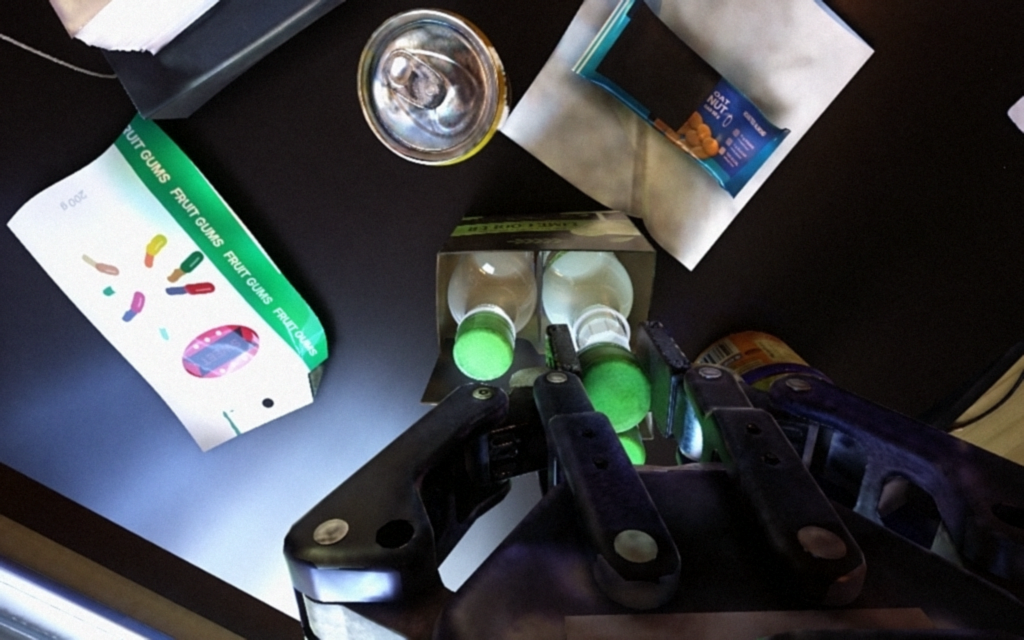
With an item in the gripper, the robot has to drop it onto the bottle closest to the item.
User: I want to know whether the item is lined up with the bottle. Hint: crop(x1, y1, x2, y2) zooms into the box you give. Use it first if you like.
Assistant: crop(490, 250, 690, 450)
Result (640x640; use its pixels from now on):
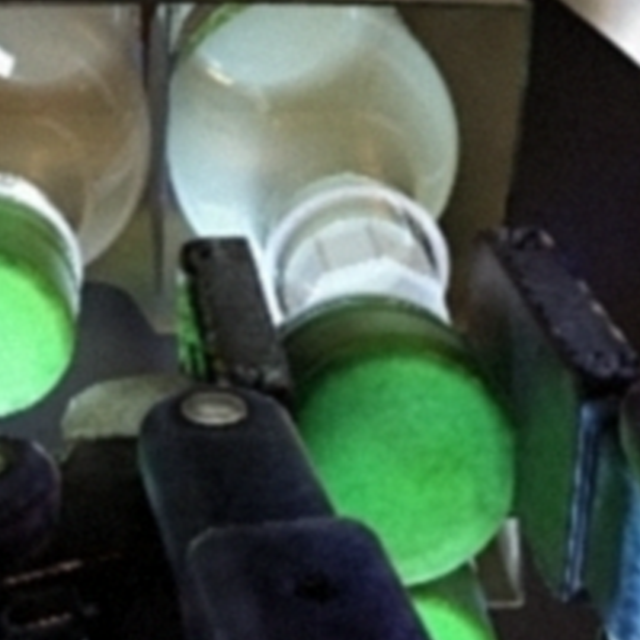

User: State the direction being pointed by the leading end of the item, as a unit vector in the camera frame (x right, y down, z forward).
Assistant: [0.00, -0.18, 0.98]

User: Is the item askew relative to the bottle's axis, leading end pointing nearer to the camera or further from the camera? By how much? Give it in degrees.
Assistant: 11.3° further

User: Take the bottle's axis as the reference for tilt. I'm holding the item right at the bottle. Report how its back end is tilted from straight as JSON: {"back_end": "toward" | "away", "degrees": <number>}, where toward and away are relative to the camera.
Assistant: {"back_end": "toward", "degrees": 11.3}

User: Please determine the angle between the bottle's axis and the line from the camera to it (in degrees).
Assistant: 27.5

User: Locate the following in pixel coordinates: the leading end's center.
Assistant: (360, 411)

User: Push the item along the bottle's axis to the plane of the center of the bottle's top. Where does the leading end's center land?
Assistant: (312, 248)

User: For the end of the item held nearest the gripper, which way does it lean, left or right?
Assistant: right

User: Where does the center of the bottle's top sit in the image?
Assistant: (372, 329)

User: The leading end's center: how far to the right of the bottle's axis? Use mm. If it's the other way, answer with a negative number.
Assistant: -4

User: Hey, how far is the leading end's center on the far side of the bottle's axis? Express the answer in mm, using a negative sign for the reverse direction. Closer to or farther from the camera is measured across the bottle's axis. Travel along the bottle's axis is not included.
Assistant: -14

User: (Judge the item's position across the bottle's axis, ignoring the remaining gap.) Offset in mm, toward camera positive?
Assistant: 14 mm
